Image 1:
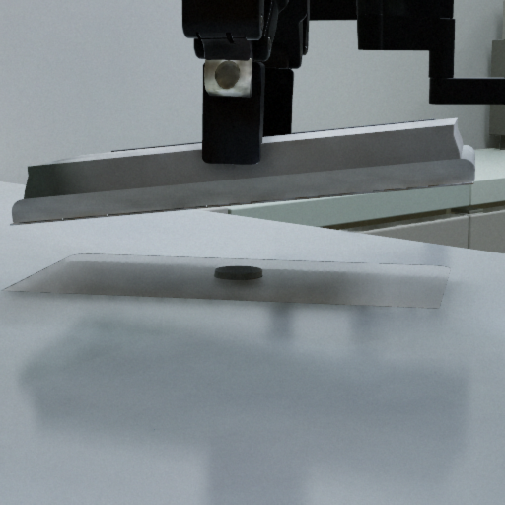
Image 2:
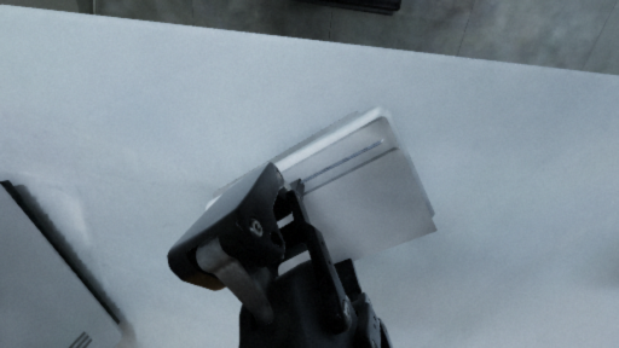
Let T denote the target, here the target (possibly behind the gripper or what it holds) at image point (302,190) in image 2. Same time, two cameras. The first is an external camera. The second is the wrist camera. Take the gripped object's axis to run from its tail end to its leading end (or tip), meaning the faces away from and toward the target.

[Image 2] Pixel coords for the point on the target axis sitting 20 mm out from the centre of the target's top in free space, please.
(301, 199)
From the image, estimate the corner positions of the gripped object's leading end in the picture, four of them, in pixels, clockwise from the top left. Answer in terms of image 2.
(203, 204), (382, 100), (434, 210), (266, 276)
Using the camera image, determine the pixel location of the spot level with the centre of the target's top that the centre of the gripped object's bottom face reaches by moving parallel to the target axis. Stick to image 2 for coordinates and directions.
(311, 189)
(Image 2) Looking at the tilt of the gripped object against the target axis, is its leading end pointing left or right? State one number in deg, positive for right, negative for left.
6
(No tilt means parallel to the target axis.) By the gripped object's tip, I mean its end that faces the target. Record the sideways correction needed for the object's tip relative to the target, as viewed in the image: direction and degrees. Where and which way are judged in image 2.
Left, 6°
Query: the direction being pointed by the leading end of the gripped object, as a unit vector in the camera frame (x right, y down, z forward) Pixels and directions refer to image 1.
[0.10, 0.99, 0.13]
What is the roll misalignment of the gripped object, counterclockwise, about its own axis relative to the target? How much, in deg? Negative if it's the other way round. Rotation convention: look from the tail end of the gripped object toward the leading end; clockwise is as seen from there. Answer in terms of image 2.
2
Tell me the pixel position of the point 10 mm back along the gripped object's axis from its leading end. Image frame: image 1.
(254, 168)
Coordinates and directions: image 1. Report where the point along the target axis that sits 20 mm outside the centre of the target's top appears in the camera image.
(237, 230)
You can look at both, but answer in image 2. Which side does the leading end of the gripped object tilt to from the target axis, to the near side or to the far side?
Near side
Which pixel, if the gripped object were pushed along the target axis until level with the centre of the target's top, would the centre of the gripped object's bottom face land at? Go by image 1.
(257, 280)
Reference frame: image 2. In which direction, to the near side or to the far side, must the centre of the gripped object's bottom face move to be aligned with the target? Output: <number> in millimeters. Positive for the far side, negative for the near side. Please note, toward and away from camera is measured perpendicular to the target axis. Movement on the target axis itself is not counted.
1.5
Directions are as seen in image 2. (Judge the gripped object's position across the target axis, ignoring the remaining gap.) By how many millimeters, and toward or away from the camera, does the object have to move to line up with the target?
1.5 mm away from the camera.
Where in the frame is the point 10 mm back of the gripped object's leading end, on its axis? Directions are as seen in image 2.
(310, 213)
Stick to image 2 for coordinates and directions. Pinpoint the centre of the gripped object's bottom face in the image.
(311, 207)
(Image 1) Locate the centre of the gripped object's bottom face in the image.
(257, 192)
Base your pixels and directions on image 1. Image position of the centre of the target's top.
(237, 277)
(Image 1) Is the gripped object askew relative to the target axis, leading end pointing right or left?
Right
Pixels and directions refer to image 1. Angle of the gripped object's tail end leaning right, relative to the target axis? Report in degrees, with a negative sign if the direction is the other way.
-6
